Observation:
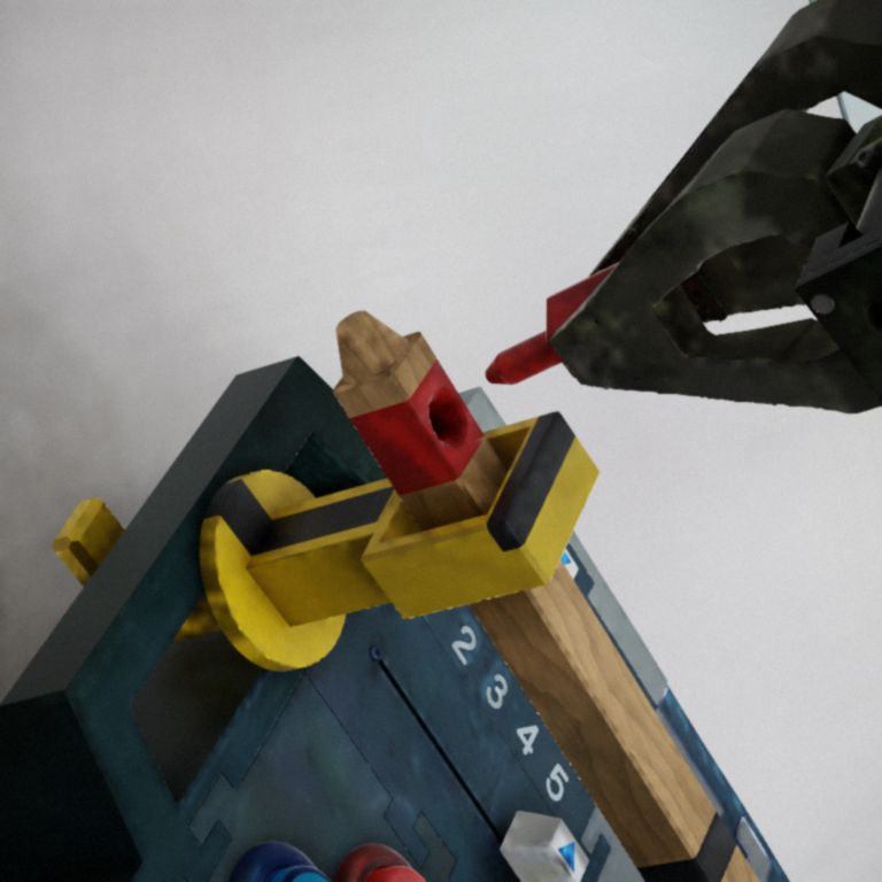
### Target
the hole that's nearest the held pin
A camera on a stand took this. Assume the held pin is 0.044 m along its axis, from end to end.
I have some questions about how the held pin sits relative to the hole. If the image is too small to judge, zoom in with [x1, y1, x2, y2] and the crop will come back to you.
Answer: [350, 240, 600, 490]
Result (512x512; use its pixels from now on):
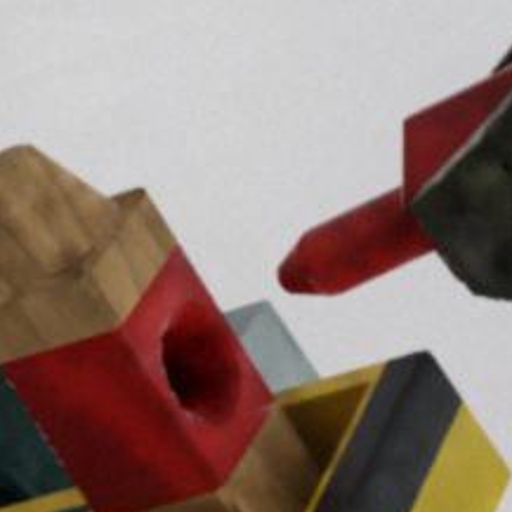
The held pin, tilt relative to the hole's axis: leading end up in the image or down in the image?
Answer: down
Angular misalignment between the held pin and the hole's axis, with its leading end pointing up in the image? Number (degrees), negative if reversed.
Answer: -7
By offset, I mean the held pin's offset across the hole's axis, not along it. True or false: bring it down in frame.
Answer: True
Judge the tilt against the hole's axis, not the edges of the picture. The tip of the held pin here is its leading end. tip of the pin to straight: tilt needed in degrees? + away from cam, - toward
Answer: -3°
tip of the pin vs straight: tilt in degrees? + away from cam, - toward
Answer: +3°
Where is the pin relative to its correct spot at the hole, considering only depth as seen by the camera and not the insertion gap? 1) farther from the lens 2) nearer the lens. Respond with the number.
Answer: 2
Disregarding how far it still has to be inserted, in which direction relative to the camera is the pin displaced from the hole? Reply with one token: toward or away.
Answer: toward
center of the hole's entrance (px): (201, 363)
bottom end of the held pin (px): (286, 279)
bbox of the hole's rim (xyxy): [164, 307, 237, 420]
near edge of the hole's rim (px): (169, 373)
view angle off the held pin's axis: 53°
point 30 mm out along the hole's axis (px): (449, 290)
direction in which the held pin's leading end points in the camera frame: [-0.71, 0.33, 0.62]
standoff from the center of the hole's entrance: 14.5 mm
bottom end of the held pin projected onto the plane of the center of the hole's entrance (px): (168, 315)
